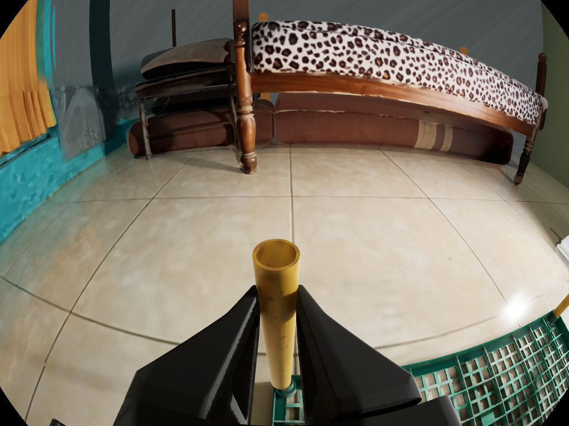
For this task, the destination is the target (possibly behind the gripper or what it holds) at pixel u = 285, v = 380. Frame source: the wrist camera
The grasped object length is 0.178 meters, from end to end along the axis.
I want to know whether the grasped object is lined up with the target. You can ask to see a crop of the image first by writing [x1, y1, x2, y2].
[220, 326, 320, 426]
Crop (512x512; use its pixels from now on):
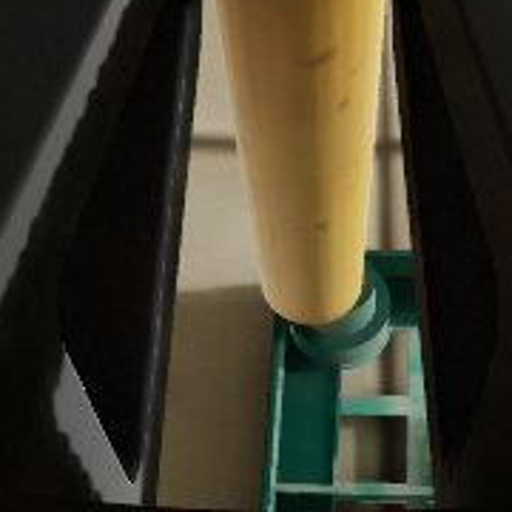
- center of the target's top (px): [337, 280]
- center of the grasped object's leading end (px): [311, 280]
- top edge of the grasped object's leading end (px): [311, 236]
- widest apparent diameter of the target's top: 77 px
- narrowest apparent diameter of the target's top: 67 px
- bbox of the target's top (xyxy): [299, 246, 375, 314]
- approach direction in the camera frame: [0.01, 0.83, 0.55]
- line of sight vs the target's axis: 14.5°
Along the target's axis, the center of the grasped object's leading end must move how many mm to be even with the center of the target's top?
Unclear when looking along the axis: probably 5 to 32 mm. A look from the side would help.
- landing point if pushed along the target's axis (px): [312, 292]
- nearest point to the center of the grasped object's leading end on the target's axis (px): [336, 267]
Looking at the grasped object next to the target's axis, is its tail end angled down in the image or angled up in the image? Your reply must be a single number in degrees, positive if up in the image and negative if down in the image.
1.8
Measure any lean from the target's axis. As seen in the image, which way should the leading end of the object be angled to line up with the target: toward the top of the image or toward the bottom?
top
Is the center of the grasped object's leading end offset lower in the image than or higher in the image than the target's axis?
lower
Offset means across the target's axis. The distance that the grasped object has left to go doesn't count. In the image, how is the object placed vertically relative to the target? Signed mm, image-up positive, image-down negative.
-3 mm
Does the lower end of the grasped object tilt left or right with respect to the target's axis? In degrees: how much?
left, 0.8°
